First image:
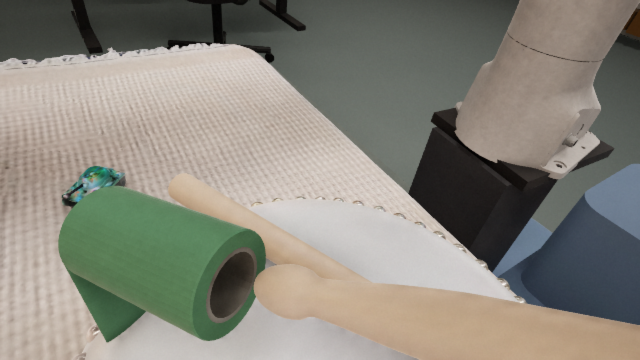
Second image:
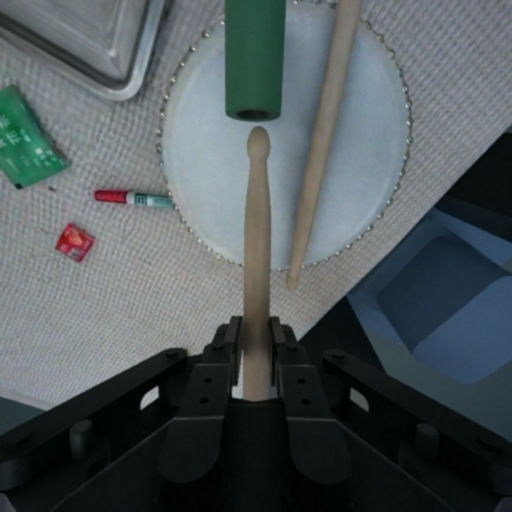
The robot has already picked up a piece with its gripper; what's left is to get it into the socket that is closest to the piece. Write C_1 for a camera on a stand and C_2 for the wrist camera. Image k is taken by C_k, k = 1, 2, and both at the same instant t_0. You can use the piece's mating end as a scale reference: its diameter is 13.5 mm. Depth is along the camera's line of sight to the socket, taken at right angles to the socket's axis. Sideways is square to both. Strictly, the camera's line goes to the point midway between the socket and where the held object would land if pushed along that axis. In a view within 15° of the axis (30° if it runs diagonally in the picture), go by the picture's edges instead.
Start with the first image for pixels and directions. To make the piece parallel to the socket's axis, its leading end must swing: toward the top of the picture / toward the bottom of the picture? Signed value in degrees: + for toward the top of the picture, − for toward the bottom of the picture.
7

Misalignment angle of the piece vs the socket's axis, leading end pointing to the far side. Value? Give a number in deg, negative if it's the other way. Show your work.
If it were straight, the piece would be seen about 62° from end-on
It's seen about 53° from end-on
Its tail end leans 62 - 53 = 9° to the near side, so its leading end points to the far side
=> 9

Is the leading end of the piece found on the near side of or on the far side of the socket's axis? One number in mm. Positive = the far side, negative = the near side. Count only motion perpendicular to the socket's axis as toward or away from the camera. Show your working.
The first image: leading end at [259, 283], socket at [233, 284]
The second image: leading end at [258, 127], socket at [253, 115]
Let g be the gap along the axis, d the offset away from the first image's camera, and s the offset downward in the first image
s ≈ -2.7 mm
In the first image it looks 6.0 mm out along the axis: 0.86 g + 0.51 d + 0.01 s = 6.0
In the second image it looks 3.2 mm across the axis (right is positive): 0.52 d - 0.85 s = 3.2
Solving: g = 6.0 mm, d = 1.7 mm
=> 1.7
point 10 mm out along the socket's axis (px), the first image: [264, 297]
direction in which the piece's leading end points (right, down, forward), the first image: [-0.86, -0.05, 0.50]
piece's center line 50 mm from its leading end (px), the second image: [257, 217]
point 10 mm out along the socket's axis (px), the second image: [252, 134]
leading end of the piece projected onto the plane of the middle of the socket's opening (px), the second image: [259, 115]
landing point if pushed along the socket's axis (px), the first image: [241, 276]

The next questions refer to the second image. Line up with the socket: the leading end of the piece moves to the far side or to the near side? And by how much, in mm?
near side, 0.1 mm
